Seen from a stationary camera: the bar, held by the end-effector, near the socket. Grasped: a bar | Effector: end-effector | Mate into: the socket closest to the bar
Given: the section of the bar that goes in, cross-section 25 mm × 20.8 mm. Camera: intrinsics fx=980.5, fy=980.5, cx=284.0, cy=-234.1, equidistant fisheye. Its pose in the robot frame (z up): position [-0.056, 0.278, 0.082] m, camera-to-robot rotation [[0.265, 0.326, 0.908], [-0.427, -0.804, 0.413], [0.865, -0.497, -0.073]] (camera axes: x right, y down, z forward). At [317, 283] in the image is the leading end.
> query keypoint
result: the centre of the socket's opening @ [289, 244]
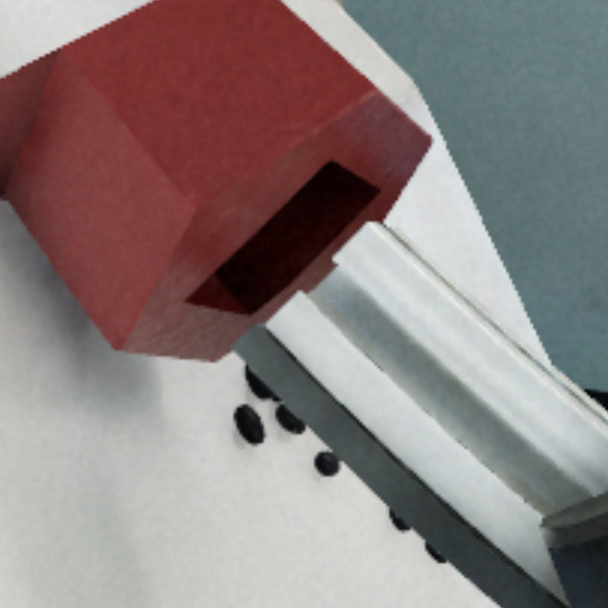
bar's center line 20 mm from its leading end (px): [420, 382]
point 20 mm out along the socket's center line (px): [382, 339]
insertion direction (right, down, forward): [-0.62, -0.43, 0.65]
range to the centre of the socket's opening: 14.6 cm
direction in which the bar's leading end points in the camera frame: [-0.67, -0.51, 0.54]
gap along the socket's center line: 8.2 mm
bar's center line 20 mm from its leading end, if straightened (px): [416, 382]
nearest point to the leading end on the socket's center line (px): [326, 282]
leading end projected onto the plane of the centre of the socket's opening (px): [280, 244]

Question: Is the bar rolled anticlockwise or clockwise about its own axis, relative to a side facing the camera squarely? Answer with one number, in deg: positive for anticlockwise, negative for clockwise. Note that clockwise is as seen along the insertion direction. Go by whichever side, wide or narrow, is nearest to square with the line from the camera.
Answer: 11.8

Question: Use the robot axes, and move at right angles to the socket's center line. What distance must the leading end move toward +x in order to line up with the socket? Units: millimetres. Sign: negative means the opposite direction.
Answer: 2.3

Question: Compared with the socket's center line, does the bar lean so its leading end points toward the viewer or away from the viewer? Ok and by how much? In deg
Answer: 7.8 degrees toward

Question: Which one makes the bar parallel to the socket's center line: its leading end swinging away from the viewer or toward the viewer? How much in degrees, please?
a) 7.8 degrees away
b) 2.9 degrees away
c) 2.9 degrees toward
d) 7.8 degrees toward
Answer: a

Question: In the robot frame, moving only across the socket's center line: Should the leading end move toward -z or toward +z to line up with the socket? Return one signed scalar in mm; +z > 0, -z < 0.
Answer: 0.5

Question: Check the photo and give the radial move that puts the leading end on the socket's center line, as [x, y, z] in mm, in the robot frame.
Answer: [2.3, -0.5, 0.5]

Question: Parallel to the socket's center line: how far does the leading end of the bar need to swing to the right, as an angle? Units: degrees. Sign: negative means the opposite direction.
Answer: 1.1

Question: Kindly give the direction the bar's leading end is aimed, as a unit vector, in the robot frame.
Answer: [0.15, 0.92, -0.36]

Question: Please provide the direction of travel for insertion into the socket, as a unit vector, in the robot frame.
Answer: [0.28, 0.88, -0.37]

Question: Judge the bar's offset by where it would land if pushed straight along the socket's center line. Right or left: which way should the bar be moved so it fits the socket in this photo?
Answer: right
